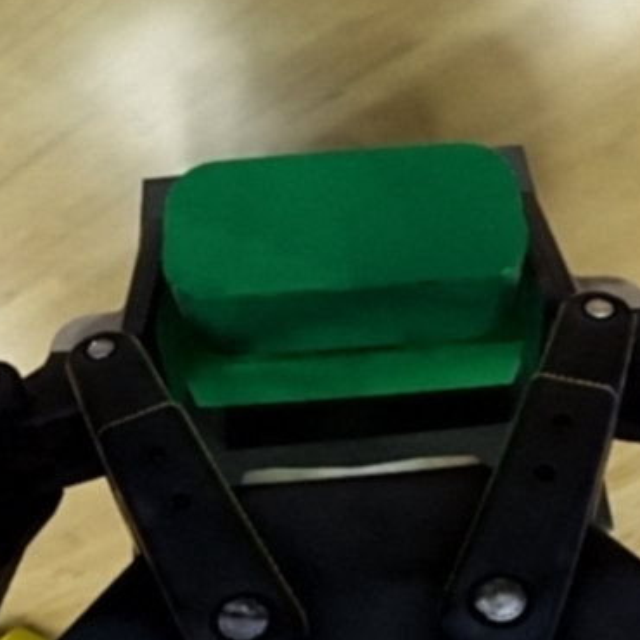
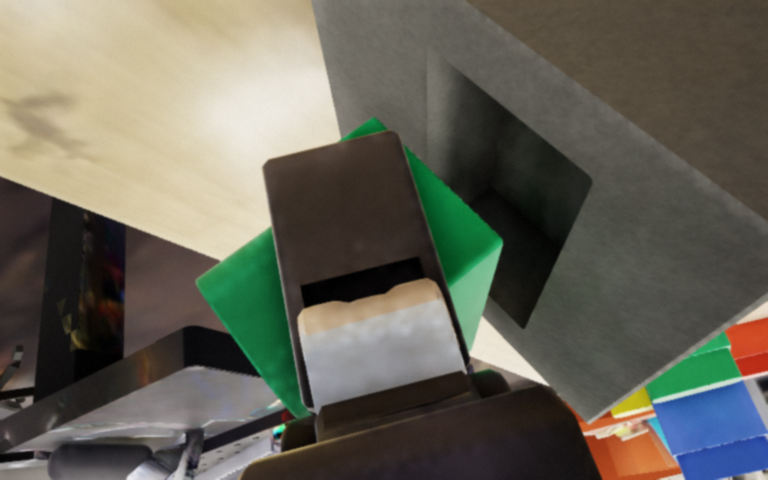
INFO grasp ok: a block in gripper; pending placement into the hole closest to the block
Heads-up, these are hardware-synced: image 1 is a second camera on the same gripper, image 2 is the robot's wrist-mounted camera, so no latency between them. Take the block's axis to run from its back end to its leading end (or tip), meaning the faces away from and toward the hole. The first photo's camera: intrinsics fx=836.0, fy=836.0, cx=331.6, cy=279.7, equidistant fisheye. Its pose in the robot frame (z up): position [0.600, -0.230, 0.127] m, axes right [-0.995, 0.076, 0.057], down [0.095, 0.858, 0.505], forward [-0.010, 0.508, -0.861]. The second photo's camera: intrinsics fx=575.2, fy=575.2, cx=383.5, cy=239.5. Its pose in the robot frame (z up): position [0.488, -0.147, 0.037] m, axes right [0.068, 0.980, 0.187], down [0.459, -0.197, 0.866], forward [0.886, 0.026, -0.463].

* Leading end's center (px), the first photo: [350, 326]
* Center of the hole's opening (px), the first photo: [365, 359]
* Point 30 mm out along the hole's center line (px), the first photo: [364, 290]
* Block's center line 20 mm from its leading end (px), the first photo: [346, 276]
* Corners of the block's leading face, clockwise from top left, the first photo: [199, 273], [491, 251], [514, 383], [196, 407]
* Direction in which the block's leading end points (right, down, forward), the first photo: [0.05, 0.51, 0.86]
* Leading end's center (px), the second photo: [431, 254]
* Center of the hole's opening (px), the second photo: [484, 215]
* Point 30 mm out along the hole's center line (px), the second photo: [372, 304]
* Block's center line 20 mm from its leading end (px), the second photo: [355, 315]
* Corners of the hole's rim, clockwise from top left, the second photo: [427, 44], [594, 179], [523, 330], [427, 234]
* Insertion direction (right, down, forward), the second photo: [0.77, -0.59, 0.25]
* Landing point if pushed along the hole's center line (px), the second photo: [478, 217]
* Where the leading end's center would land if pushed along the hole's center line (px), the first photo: [351, 355]

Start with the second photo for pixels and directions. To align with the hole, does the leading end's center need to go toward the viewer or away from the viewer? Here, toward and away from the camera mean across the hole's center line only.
Toward

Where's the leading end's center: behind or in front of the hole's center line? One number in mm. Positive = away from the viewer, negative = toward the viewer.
3.1

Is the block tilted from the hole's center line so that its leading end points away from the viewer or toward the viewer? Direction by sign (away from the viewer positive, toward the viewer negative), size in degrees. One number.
-1

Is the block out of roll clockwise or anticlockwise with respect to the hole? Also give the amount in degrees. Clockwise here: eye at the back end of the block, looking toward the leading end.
1° clockwise

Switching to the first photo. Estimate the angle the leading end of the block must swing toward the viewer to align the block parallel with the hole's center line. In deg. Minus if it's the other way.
0
